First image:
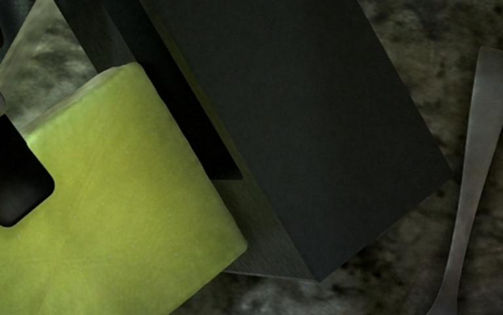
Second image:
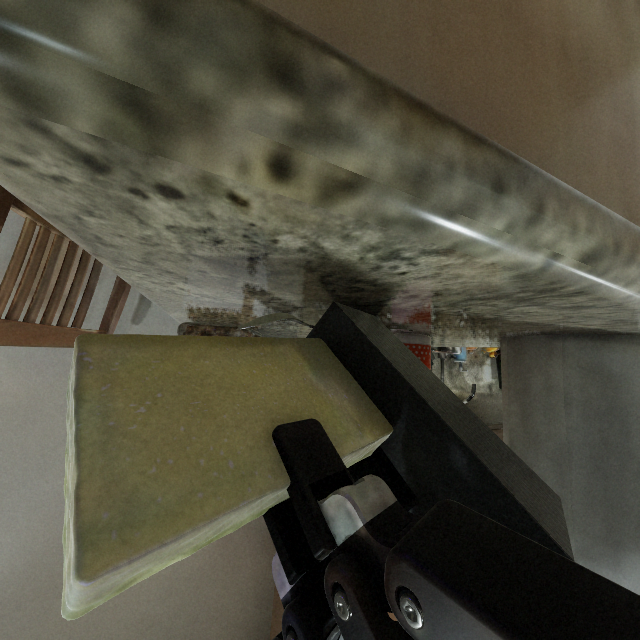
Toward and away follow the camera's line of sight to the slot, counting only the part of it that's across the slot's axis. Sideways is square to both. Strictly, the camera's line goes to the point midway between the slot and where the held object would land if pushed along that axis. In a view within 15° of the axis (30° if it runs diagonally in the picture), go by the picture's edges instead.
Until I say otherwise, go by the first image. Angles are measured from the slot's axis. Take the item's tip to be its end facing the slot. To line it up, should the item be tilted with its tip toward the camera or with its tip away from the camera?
Tilt it 6° with its tip toward the camera.
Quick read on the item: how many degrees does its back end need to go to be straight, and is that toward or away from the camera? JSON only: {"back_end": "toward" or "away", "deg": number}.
{"back_end": "away", "deg": 6}
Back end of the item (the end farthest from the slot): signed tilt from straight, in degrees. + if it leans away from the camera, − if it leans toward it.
-6°
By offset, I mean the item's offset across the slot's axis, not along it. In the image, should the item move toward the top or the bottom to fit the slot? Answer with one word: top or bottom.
top
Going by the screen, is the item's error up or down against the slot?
The error is down on the screen.
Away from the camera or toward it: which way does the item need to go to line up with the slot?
toward
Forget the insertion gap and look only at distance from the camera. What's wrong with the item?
Too far from the camera.
